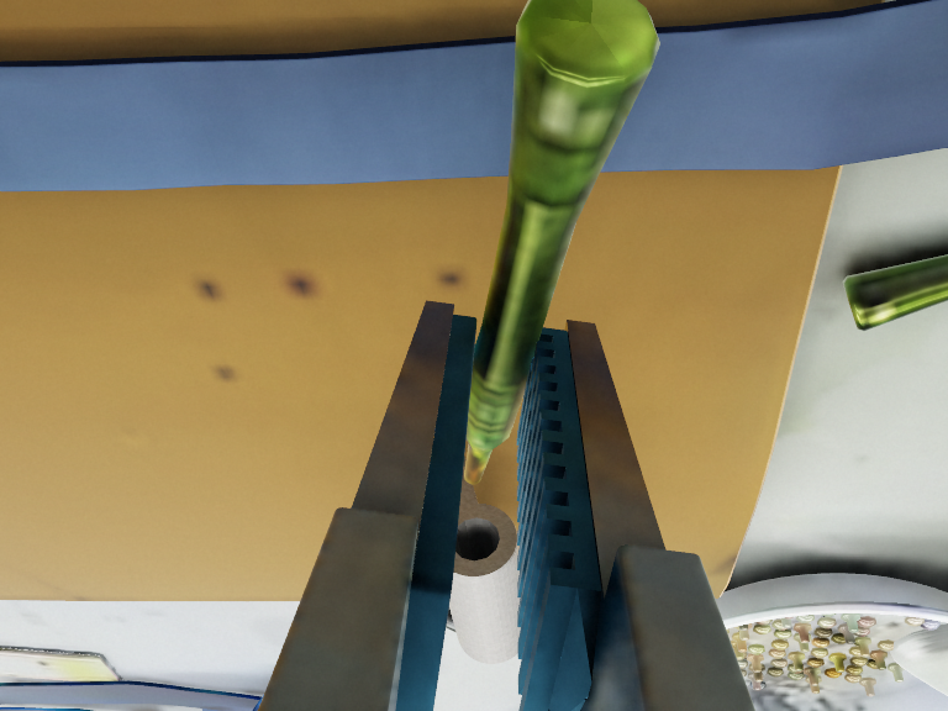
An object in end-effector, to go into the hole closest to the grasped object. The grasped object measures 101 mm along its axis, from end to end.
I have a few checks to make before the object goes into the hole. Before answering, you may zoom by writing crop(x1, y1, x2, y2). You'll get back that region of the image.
crop(330, 340, 600, 610)
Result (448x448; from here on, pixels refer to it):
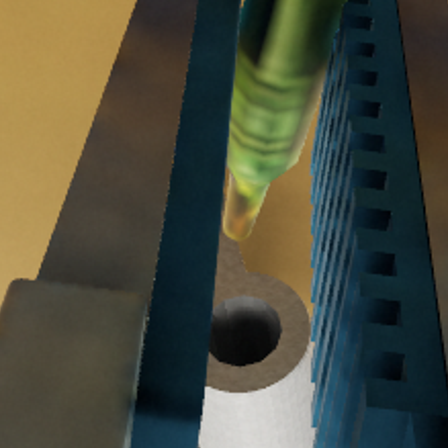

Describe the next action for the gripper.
Tilt the object's rear end 8 degrees left and 17 degrees away from the camera, pivoting on its leading end. Shift the object 1.6 mm left and 4.0 mm towards the camera. Then guide it straight in.
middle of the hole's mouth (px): (241, 330)
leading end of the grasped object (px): (237, 226)
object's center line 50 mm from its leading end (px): (293, 12)
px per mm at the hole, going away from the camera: 7.8
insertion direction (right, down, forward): [0.10, 0.67, 0.73]
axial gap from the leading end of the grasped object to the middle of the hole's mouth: 14.3 mm
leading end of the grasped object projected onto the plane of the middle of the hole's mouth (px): (250, 297)
